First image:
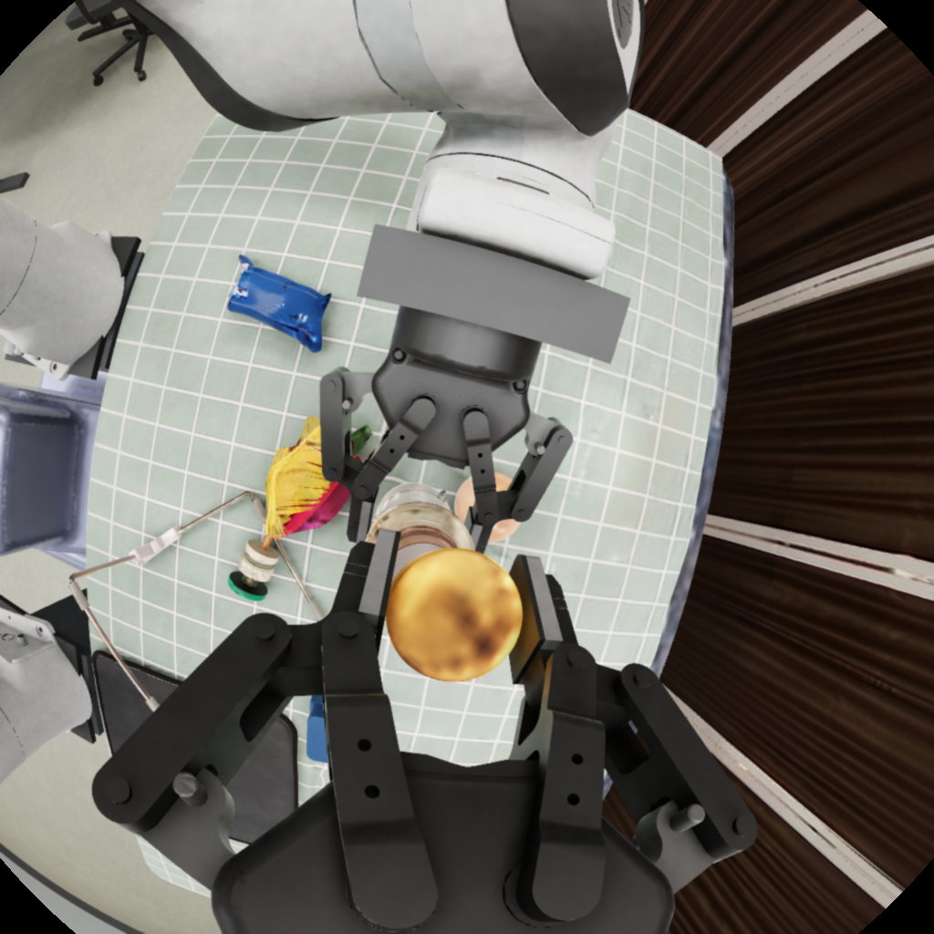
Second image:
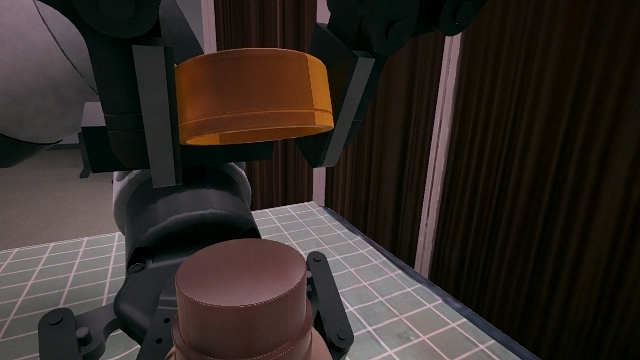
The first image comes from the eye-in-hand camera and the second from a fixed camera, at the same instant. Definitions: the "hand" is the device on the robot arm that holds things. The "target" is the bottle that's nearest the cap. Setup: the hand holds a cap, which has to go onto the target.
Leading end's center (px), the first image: (448, 610)
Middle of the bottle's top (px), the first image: (423, 584)
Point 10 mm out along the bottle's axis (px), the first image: (424, 592)
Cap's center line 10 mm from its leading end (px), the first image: (453, 614)
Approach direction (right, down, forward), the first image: [-0.14, -0.04, 0.99]
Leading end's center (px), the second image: (258, 136)
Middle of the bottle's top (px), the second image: (243, 265)
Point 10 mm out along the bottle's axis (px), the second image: (242, 232)
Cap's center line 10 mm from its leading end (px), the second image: (253, 98)
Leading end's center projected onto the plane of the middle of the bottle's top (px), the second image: (261, 254)
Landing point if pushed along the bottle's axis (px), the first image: (440, 578)

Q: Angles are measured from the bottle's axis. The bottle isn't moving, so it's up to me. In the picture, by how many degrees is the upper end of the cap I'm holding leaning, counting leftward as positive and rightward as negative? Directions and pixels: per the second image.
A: 5°

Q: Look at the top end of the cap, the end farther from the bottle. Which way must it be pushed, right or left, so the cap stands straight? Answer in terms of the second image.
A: Right

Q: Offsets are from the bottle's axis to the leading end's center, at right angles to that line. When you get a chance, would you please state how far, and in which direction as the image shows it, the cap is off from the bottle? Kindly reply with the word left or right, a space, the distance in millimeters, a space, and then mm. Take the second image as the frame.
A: right 5.0 mm

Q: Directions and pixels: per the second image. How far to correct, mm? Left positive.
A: 5.0 mm

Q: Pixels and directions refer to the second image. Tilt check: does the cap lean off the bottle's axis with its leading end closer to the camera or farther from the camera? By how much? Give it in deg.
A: 14° closer

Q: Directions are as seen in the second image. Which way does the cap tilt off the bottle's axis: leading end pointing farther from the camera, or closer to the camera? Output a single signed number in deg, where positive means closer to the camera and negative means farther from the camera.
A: 14

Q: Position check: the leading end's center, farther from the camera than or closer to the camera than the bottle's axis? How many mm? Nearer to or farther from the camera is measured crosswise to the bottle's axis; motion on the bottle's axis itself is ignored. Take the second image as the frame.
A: 5.3 mm farther
